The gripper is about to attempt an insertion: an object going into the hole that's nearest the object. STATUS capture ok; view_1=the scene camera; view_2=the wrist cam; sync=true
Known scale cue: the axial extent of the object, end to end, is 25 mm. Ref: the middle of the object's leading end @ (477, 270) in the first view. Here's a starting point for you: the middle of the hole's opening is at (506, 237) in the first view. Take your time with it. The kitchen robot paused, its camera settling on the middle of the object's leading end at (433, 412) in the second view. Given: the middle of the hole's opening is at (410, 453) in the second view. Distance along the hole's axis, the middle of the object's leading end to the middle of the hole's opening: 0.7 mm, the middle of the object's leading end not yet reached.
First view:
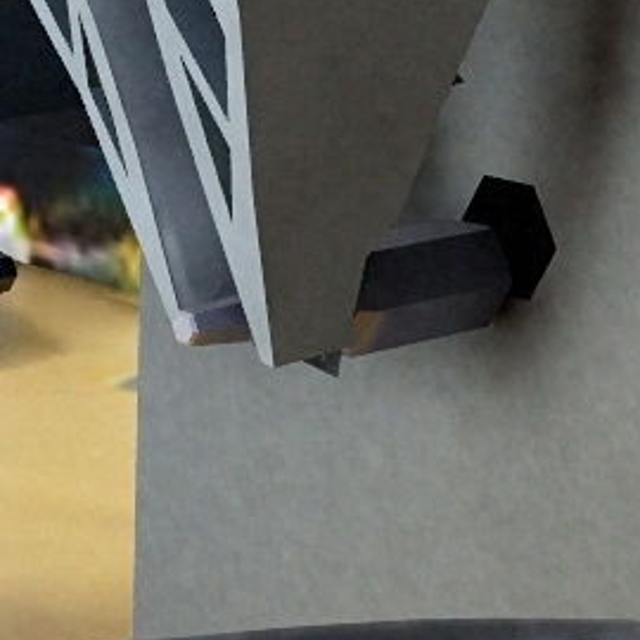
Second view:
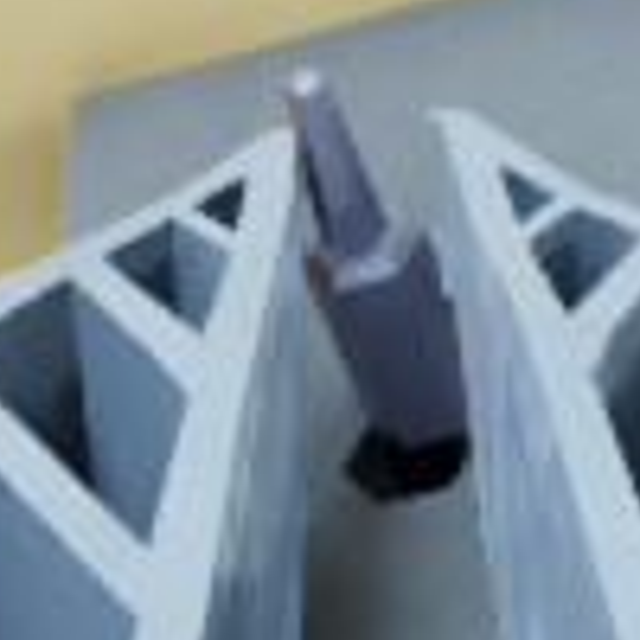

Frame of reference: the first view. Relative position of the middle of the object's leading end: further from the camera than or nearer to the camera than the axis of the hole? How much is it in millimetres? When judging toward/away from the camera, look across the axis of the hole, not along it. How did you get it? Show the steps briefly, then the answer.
The first view: leading end at (477, 270), hole at (506, 237)
The second view: leading end at (433, 412), hole at (410, 453)
Let g be the gap along the axis, d the offset away from the first view's camera, and s the offset downward in the first view
s ≈ 1.6 mm
In the first view it looks 2.2 mm out along the axis: 0.69 g + 0.72 d = 2.2
In the second view it looks 2.1 mm across the axis (right is positive): 0.99 d - 0.15 s = 2.1
Solving: g = 0.7 mm, d = 2.4 mm
Answer: 2.4 mm further

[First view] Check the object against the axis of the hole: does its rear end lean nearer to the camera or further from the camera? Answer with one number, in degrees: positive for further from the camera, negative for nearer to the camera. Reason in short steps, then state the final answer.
If it were straight, the object would be seen about 44° from end-on
It's seen about 42° from end-on
Its rear end leans 44 - 42 = 2° nearer to the camera, so its leading end points further from the camera
Answer: -2

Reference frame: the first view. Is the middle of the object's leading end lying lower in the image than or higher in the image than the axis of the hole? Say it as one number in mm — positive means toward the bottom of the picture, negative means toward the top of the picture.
1.6
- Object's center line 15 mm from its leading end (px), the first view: (306, 306)
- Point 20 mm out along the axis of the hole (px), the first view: (268, 286)
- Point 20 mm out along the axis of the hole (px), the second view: (305, 184)
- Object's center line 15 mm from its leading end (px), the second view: (350, 219)
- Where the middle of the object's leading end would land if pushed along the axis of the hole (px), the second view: (436, 420)
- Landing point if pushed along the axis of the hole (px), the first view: (484, 268)

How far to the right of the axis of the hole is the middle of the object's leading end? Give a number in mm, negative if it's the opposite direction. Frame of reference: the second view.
2.1

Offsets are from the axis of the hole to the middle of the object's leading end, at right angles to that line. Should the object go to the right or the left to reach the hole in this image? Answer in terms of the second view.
The left
